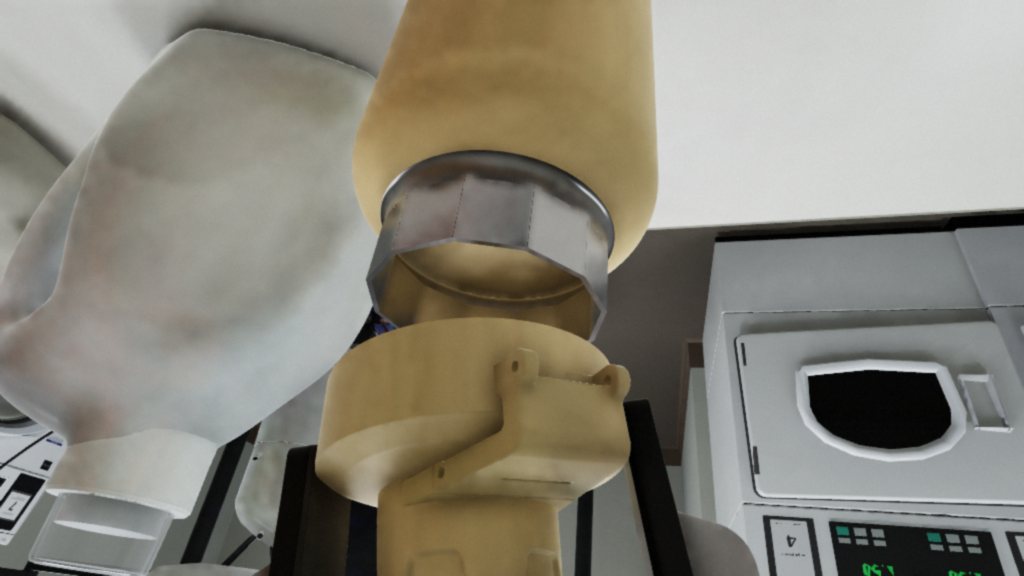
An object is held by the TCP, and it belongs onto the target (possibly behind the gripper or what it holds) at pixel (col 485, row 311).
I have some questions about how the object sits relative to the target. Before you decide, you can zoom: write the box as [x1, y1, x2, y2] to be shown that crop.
[260, 86, 750, 576]
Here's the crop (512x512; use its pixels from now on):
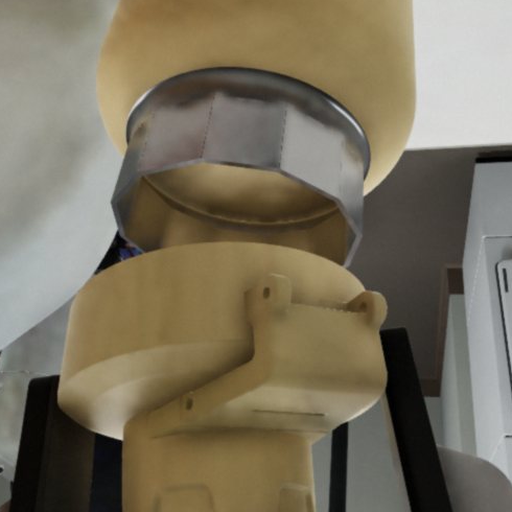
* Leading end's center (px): (222, 320)
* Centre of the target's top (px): (235, 236)
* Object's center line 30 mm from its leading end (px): (225, 454)
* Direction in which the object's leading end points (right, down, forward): [-0.06, -0.81, 0.58]
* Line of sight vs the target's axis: 61 degrees
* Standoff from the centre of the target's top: 21.6 mm
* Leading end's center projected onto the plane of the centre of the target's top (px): (235, 241)
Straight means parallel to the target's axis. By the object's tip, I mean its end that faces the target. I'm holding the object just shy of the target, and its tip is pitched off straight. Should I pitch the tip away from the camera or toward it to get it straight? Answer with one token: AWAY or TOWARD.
TOWARD
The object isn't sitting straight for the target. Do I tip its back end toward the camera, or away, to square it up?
Away
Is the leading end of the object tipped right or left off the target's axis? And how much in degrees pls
Left, 9 degrees
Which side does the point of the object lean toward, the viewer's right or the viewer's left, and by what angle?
The viewer's left, 9°
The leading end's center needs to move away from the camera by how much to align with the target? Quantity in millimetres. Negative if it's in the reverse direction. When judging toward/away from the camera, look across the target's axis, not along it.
-2.9
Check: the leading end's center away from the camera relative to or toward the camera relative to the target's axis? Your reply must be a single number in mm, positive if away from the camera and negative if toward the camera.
+2.9
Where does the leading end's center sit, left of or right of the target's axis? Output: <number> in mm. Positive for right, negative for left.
0.0
